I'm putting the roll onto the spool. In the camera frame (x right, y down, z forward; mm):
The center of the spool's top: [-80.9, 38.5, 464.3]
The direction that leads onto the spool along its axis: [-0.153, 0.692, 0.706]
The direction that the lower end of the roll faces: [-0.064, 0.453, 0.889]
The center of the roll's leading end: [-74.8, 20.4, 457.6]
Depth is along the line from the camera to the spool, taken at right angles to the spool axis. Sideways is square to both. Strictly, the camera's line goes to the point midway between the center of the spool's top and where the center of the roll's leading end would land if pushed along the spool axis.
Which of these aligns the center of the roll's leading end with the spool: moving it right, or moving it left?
left
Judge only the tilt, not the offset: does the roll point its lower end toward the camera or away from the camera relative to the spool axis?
away
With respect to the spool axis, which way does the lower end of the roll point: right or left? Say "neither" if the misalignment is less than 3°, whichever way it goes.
right
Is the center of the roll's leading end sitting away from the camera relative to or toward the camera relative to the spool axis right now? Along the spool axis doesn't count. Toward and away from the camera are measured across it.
away
